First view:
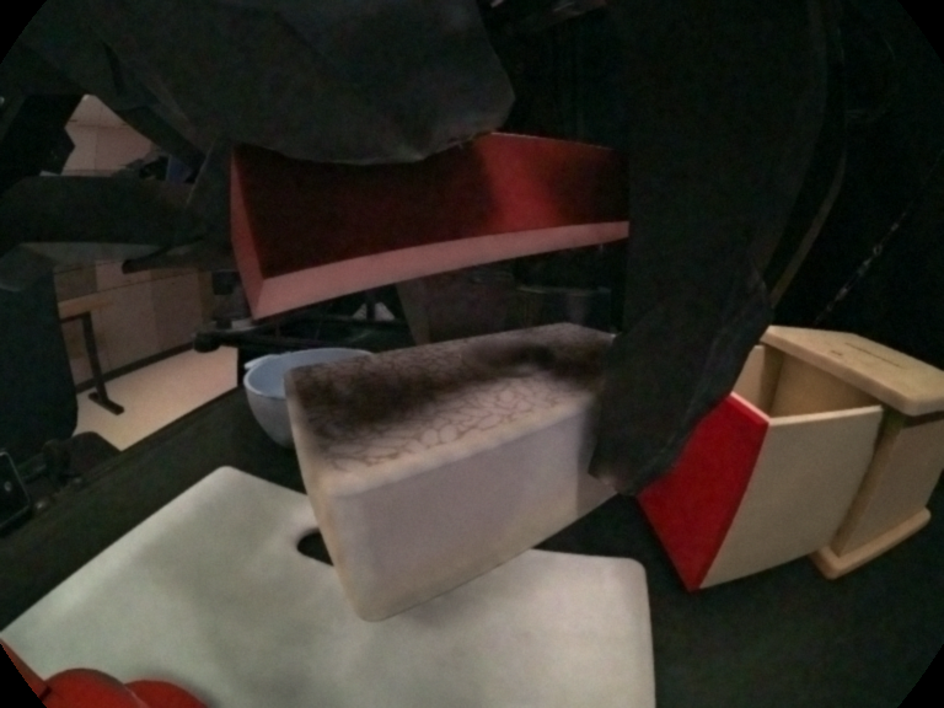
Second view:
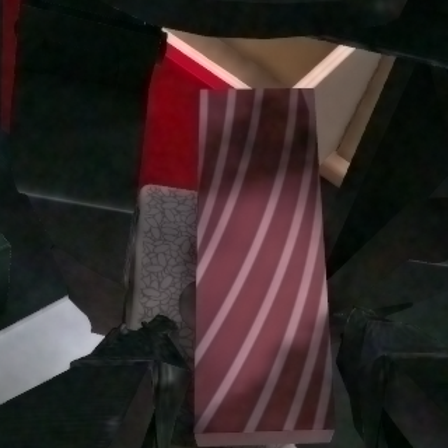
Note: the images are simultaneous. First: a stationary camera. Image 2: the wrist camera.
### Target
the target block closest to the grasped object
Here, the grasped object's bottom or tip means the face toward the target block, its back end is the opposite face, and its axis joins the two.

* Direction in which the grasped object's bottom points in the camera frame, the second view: [0.04, 0.40, 0.92]
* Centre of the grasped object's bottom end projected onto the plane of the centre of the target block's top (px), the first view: (526, 358)
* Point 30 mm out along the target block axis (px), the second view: (251, 218)
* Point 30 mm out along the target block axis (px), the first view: (514, 163)

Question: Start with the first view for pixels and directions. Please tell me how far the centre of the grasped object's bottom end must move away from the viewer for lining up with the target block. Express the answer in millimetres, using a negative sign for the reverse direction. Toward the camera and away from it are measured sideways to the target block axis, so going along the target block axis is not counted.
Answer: 4.9

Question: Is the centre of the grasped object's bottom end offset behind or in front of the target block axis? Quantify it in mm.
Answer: 4.9 mm in front
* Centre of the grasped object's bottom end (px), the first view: (532, 245)
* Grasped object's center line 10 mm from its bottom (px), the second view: (260, 243)

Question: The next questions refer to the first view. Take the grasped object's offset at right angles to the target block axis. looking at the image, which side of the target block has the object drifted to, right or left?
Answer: right

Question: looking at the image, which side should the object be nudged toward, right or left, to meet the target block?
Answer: left

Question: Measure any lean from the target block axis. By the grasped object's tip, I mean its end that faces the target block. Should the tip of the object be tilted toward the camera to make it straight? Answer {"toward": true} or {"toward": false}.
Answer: {"toward": false}

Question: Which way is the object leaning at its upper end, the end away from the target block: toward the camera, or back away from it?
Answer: Back away from it

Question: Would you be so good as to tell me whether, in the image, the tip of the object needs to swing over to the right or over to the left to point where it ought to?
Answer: It needs to swing 17° over to the left.
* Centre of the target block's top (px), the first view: (509, 348)
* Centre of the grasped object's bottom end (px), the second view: (260, 267)
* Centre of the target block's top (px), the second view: (215, 304)
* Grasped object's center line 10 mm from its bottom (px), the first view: (513, 181)
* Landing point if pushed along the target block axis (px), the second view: (239, 312)

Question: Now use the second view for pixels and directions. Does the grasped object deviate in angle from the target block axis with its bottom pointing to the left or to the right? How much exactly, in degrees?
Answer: 12 degrees right
